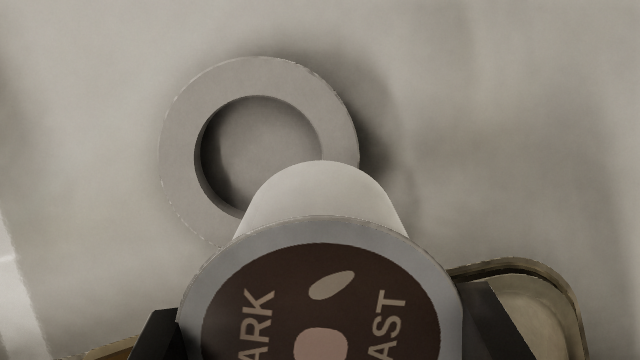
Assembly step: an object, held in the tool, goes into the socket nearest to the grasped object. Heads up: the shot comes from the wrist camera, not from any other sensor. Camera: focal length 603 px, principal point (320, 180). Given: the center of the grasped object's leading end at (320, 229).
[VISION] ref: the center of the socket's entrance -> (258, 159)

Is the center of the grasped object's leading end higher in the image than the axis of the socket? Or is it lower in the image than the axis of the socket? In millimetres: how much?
Lower, 10.7 mm
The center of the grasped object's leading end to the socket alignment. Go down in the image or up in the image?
Up
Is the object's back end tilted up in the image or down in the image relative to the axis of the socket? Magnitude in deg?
Down, 12.7°
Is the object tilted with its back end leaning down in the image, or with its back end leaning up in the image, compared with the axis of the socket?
Down
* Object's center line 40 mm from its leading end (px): (320, 333)
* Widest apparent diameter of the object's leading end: 151 px
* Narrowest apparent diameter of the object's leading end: 133 px
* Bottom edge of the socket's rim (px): (259, 222)
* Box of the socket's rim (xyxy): [193, 95, 322, 221]
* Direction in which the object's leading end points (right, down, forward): [0.00, -0.40, 0.92]
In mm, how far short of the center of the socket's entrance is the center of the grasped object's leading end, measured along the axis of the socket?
Hard to tell from nearly end-on: roughly 39 to 58 mm. A side view would help.
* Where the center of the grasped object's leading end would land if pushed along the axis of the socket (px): (320, 193)
